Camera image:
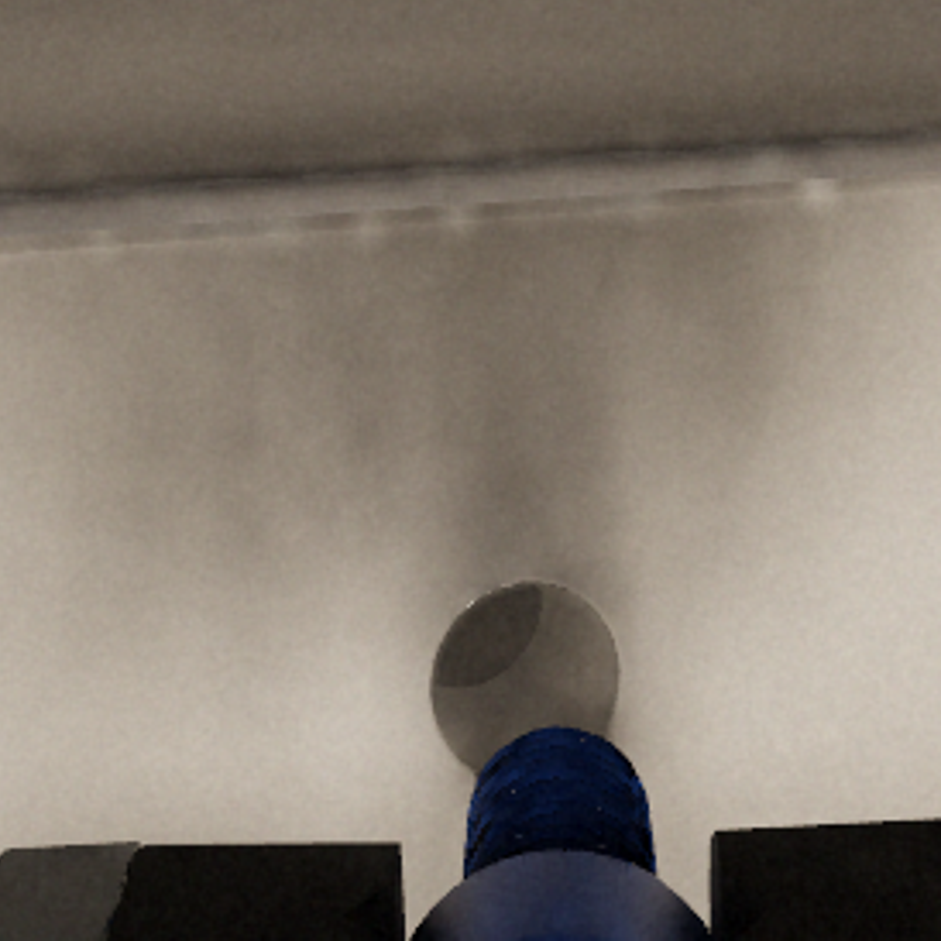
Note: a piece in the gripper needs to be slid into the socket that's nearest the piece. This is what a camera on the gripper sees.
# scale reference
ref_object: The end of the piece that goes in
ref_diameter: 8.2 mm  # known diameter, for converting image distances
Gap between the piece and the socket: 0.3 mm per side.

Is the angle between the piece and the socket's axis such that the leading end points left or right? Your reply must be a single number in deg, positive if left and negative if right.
-15

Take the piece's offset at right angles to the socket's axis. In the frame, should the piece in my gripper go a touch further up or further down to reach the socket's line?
up

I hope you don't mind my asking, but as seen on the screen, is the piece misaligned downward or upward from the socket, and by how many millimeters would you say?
Downward, 4.9 mm

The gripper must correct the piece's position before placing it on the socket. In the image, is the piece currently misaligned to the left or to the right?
To the right

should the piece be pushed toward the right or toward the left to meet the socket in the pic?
toward the left

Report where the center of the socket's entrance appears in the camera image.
[526, 682]

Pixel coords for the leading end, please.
[558, 814]

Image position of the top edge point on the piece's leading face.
[558, 721]

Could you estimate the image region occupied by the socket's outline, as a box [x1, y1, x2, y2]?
[434, 585, 617, 780]

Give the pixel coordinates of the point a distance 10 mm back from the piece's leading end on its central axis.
[560, 905]

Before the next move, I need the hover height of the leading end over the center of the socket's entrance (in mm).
3.3

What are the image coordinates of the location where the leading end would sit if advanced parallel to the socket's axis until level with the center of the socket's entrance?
[539, 788]

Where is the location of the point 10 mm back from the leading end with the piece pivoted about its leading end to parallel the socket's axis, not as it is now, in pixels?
[623, 902]
